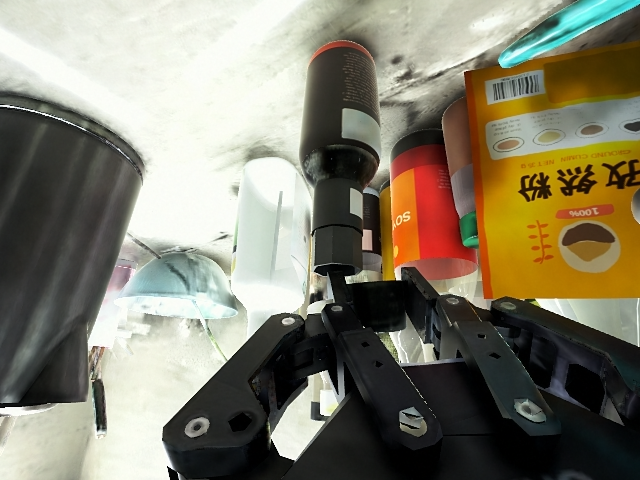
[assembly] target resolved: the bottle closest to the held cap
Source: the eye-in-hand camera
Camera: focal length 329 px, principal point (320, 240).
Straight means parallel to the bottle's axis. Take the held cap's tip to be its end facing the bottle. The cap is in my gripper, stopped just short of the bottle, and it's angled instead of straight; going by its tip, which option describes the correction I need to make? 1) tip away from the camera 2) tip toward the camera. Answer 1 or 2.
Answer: 1
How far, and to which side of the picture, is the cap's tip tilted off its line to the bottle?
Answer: 5° to the left
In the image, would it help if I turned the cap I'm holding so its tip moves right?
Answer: Yes
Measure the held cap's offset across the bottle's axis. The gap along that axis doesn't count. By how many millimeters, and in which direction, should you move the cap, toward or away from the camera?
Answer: 3.3 mm away from the camera
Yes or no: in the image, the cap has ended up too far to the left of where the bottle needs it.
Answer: No
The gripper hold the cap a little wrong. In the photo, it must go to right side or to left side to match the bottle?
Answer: Left side
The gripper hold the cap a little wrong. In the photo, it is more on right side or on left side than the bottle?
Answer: Right side
